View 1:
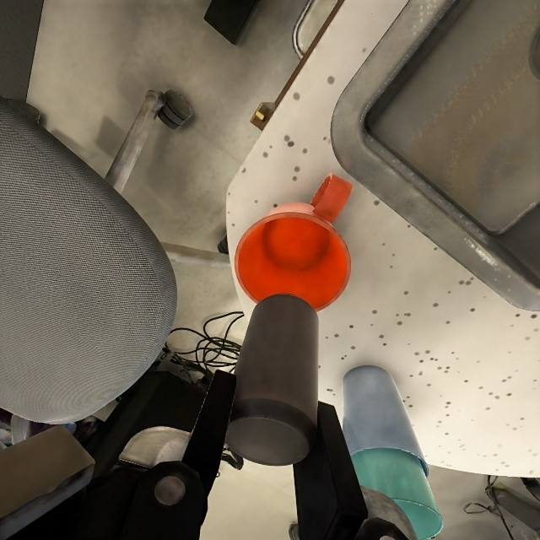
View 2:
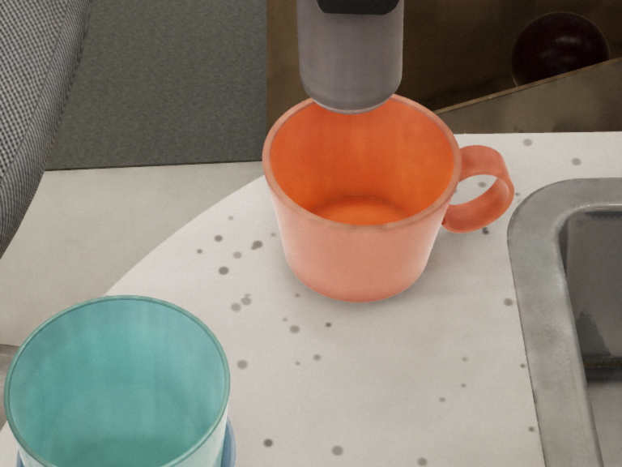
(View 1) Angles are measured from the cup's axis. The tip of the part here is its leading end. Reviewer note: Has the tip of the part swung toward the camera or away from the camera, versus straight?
The tip has swung 3° toward the camera.
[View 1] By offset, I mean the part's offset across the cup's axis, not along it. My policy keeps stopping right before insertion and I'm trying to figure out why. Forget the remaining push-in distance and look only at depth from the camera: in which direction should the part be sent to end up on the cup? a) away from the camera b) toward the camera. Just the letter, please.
b
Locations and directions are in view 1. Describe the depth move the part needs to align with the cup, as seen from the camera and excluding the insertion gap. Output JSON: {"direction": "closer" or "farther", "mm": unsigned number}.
{"direction": "closer", "mm": 6}
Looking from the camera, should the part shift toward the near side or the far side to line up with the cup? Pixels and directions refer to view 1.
Near side
